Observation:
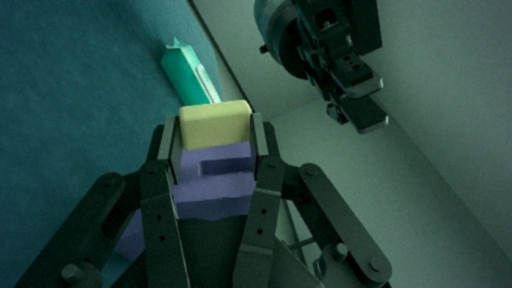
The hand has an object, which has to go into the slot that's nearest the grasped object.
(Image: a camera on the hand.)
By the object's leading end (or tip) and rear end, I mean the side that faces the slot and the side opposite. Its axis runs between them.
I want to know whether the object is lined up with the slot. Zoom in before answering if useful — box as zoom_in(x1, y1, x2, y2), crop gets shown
zoom_in(150, 60, 300, 210)
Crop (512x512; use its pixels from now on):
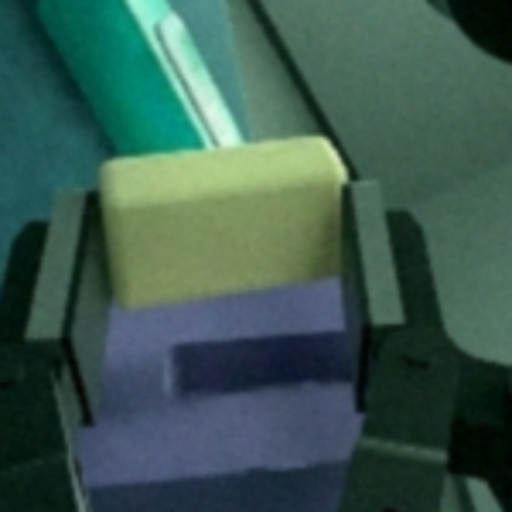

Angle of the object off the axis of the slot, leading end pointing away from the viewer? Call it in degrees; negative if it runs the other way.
-2

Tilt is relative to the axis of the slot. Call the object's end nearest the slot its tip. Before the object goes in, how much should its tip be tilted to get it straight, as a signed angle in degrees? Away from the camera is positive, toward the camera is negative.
+2°

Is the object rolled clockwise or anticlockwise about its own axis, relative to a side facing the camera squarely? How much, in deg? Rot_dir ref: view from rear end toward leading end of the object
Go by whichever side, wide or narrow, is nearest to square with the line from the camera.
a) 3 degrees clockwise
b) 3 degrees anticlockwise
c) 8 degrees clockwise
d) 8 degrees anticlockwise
d

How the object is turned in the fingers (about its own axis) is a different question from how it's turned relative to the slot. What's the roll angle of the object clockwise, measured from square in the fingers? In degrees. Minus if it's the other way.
-11

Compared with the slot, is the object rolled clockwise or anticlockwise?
Anticlockwise

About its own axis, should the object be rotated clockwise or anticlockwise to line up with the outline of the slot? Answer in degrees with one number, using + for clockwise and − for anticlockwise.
10

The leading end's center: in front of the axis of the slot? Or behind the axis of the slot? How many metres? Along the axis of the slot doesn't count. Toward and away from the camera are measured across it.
0.0063 m in front
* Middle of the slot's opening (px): (270, 362)
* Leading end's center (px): (227, 276)
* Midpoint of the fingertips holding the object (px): (224, 241)
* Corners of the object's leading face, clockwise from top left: (111, 272), (324, 241), (344, 280), (118, 316)
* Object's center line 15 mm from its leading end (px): (222, 208)
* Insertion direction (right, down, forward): [0.00, 0.80, 0.60]
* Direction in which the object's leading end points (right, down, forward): [-0.02, 0.82, 0.57]
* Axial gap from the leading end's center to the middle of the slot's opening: 0.0284 m
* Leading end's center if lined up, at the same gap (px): (262, 254)
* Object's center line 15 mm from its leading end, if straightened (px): (220, 210)
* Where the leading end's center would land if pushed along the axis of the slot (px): (239, 385)
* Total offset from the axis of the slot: 0.0094 m
